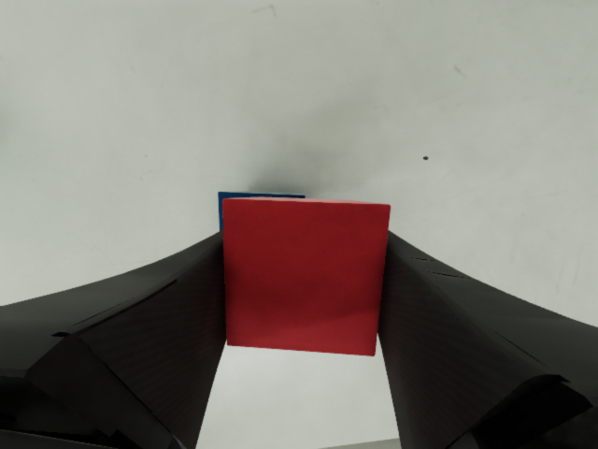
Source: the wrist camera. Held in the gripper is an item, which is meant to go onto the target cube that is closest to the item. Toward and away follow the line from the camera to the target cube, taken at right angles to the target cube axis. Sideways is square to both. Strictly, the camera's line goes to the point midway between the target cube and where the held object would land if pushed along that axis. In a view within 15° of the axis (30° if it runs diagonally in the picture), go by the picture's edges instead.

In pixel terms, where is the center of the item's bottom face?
[304, 242]
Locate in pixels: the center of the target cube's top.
[260, 236]
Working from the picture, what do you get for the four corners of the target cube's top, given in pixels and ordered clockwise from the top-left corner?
[216, 191], [305, 194], [302, 279], [220, 274]
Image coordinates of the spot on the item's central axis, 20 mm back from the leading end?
[304, 252]
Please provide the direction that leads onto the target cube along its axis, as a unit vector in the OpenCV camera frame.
[0.06, -0.18, 0.98]
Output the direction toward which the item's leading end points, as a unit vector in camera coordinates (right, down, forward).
[0.05, -0.15, 0.99]
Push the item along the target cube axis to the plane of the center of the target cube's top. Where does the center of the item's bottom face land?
[305, 241]
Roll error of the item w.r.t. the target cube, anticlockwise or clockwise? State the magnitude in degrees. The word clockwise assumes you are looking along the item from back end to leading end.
0°
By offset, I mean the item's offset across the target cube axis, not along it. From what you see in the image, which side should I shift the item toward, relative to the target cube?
The left
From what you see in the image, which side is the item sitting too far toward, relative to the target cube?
The right
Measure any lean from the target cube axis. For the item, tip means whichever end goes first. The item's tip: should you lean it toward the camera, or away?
toward
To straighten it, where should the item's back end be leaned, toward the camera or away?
It should be leaned away from the camera.
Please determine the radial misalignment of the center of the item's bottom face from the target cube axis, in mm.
26
